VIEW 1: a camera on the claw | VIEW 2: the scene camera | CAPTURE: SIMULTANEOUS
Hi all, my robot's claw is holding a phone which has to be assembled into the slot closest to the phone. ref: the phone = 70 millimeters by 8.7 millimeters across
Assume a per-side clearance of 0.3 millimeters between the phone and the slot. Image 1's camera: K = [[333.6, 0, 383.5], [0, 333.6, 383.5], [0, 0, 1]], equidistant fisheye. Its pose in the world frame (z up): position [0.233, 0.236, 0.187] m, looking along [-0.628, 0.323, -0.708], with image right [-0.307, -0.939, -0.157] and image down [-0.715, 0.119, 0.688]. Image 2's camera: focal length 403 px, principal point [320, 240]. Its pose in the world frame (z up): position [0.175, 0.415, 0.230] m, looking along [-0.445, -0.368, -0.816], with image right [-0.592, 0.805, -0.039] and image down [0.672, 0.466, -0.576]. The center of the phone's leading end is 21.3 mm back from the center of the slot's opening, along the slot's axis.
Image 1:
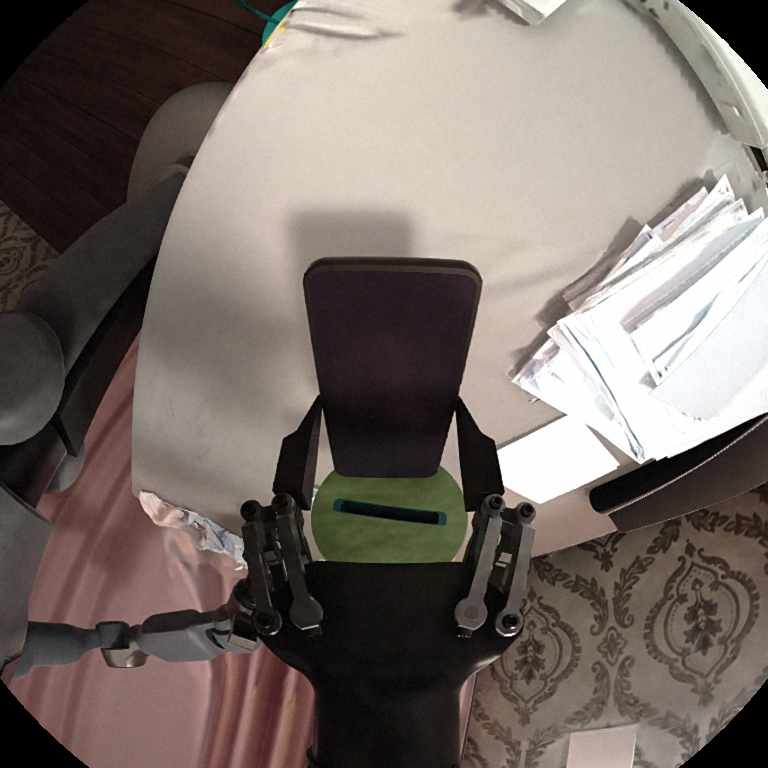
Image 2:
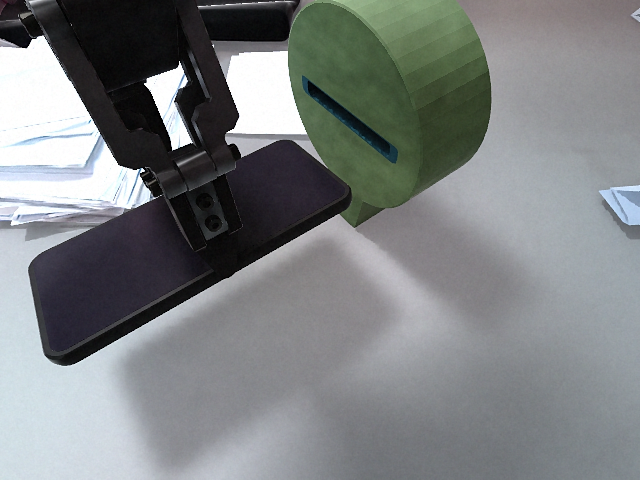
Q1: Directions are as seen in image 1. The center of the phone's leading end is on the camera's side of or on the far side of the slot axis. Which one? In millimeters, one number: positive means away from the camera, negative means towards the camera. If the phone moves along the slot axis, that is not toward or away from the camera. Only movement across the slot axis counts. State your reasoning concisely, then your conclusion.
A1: Image 1: leading end at [386, 473], slot at [389, 512]
Image 2: leading end at [320, 166], slot at [345, 116]
Let g be the gap along the axis, d the offset away from image 1's camera, and s the offset to the right in image 1
s ≈ -2.1 mm
In image 1 it looks 27.1 mm out along the axis: 0.4 g + 0.91 d + 0.01 s = 27.1
In image 2 it looks 23.5 mm out along the axis: 0.87 g + 0.29 d + 0.4 s = 23.5
Solving: g = 21.1 mm, d = 20.5 mm
=> 20.5
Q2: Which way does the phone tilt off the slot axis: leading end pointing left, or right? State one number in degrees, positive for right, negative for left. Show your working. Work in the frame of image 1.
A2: Leading end at [386, 473]
50 mm back along its center line: [387, 430]
If it were straight, that would be at [385, 429]
The difference has a component of 2.4 px right
At about 1.75 px/mm, that's 2.4 / 1.75 = 1.4 mm
Its rear end leans asin(1.4 / 50) = 2° that way, so its leading end points left
=> -2
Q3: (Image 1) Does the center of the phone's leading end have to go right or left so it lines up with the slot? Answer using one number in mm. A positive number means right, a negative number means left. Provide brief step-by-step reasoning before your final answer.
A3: Leading end at [386, 473], slot at [389, 512]
Gap along the axis ≈ 21.3 mm
Pushed straight in, it lands at [386, 488]
Its miss has a component of 2.9 px left
Scale that way ≈ 1.38 px/mm
Offset = 2.9 / 1.38 = 2.1 mm
=> 2.1
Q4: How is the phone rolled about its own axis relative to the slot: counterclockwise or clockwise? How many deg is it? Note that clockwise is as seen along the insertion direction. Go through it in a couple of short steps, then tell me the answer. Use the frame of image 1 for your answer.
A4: Across its leading end, its midline runs from [341, 472] to [430, 473]
Matched to the slot, that would run from [342, 467] to [430, 479]
So it's rolled about 9° counterclockwise
=> Counterclockwise, 9°
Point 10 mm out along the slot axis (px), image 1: [389, 506]
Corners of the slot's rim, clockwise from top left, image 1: [342, 499], [439, 512], [438, 524], [339, 511]
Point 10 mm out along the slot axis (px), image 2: [330, 124]
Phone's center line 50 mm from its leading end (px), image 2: [241, 207]
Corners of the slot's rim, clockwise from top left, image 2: [307, 79], [390, 144], [388, 159], [308, 93]
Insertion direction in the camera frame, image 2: [0.80, -0.50, 0.32]
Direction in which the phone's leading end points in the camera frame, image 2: [0.82, -0.48, 0.31]
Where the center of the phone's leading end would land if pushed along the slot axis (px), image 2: [350, 149]
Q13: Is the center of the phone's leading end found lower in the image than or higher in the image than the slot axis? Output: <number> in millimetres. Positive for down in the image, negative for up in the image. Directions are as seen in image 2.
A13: 17.2
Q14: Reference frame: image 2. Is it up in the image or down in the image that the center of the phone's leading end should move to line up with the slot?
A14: Up
